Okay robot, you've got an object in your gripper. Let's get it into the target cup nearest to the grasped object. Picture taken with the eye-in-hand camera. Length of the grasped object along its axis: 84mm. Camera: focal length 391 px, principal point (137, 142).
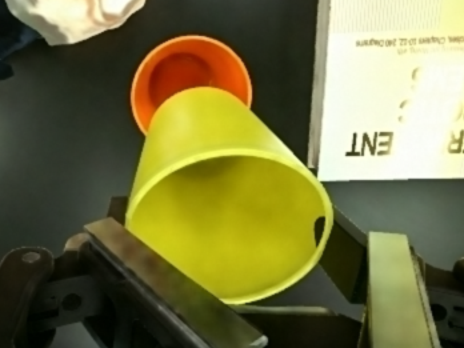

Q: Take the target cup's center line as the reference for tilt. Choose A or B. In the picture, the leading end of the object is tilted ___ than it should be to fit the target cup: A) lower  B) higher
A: B

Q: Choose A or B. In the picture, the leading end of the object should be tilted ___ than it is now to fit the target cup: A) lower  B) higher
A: A

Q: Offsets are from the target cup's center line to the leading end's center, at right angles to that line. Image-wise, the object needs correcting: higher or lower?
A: Higher
